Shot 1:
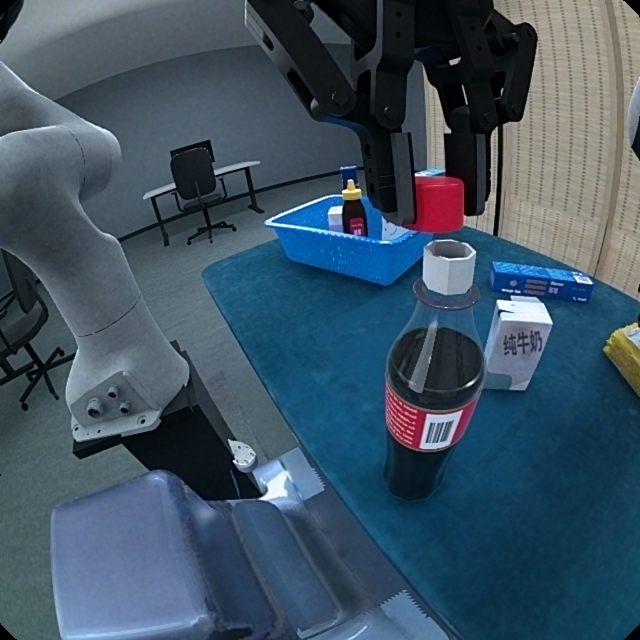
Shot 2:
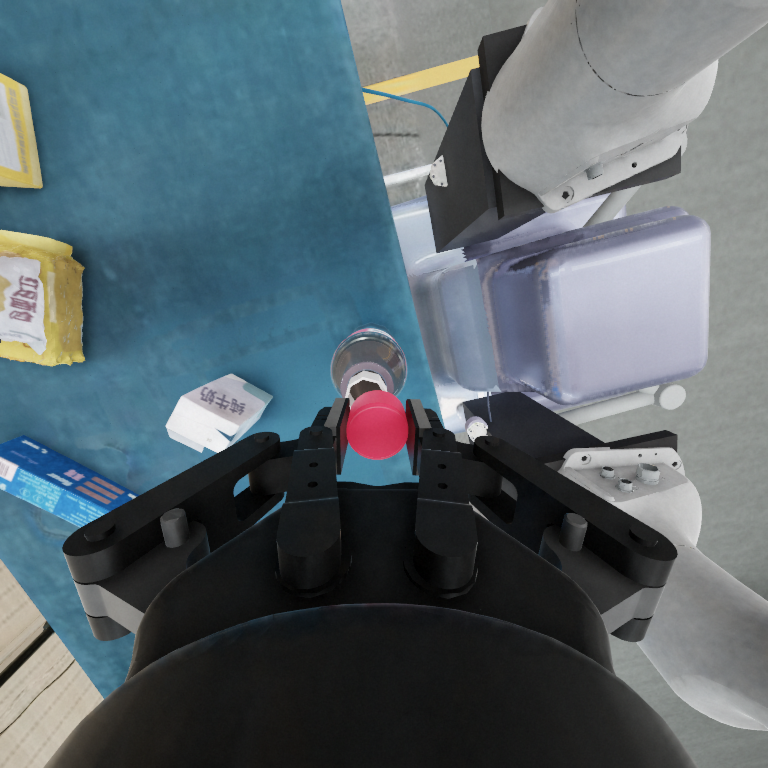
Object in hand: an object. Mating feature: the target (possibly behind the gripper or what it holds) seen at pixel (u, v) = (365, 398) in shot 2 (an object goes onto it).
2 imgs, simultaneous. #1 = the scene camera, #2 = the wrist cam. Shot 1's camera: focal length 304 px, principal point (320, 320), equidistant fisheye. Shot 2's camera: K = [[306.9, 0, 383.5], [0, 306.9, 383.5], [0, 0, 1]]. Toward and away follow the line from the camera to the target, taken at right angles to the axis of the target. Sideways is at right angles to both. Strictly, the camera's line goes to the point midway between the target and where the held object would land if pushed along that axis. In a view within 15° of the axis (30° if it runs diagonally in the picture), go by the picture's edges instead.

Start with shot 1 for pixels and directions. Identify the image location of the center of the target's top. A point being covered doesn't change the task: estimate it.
(449, 249)
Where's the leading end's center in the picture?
(431, 222)
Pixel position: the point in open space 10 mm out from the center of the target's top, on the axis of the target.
(451, 228)
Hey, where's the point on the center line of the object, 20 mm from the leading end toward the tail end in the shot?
(429, 179)
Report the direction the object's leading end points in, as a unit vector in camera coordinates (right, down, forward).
[0.15, 0.83, 0.54]
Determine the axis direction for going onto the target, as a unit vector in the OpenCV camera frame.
[0.14, 0.80, 0.58]
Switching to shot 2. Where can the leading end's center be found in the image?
(377, 416)
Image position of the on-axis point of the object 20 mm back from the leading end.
(377, 433)
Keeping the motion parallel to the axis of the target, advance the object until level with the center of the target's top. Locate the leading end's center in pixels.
(377, 409)
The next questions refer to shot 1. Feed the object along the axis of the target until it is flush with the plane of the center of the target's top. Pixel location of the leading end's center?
(430, 246)
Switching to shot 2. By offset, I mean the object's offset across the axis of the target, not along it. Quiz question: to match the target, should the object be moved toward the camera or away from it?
Toward it
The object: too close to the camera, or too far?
Too far
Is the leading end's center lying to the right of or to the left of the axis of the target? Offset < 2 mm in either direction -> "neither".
right
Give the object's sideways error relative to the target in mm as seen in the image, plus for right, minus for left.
+7 mm
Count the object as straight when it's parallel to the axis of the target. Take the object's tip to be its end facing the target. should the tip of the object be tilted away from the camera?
yes
